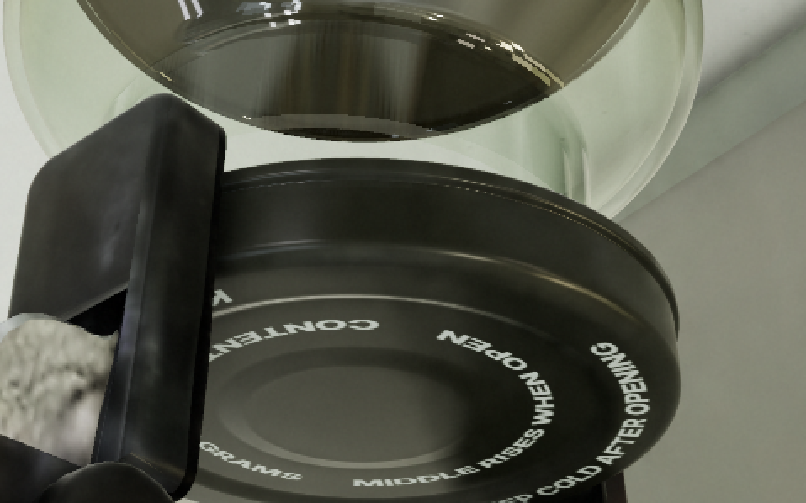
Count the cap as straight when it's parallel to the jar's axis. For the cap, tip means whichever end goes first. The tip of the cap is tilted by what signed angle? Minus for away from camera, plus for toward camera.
+3°
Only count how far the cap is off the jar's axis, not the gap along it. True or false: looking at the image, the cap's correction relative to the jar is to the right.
False
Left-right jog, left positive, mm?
3.4 mm
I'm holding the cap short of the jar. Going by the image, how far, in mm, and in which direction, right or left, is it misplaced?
3.4 mm, right
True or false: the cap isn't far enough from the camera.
True
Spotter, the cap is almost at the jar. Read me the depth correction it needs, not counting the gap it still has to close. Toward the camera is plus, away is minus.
-3.6 mm
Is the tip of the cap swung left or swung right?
It's swung left.
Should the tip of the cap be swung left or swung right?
It should be swung right.
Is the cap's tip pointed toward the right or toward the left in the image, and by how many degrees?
Toward the left, 2°
